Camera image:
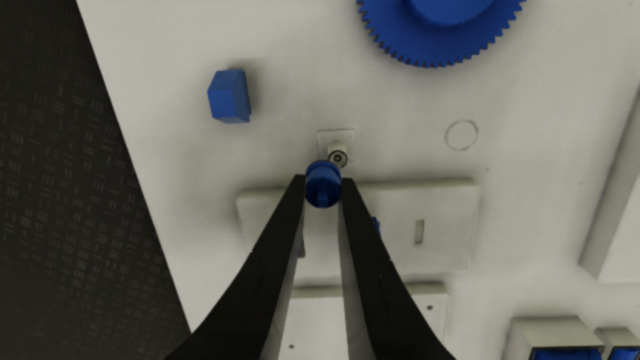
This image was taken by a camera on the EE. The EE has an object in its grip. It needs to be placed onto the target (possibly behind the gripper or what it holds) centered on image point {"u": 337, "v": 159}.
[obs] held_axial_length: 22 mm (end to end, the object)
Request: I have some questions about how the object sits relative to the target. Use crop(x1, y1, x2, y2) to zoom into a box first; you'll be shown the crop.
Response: crop(270, 110, 370, 210)
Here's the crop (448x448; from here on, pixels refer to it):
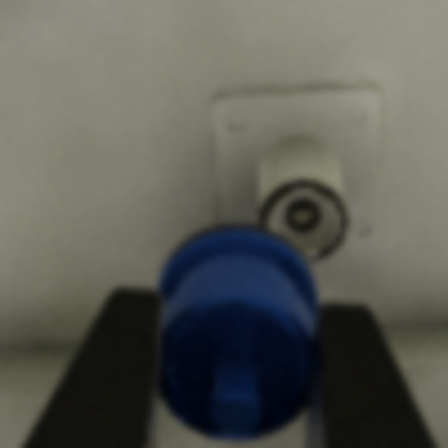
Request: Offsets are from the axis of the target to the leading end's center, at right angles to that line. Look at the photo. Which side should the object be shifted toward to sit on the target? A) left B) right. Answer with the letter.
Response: B
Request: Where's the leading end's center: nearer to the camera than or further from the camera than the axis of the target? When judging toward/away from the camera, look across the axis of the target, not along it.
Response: further
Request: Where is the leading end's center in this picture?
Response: (236, 295)
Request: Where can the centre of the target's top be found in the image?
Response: (303, 223)
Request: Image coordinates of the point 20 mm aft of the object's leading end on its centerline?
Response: (235, 402)
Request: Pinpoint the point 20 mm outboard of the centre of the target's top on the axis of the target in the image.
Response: (310, 309)
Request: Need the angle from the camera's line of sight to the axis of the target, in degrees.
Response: 20°
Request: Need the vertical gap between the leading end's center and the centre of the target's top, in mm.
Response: 6.8 mm
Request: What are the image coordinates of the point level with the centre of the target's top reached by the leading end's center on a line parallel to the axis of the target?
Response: (238, 267)
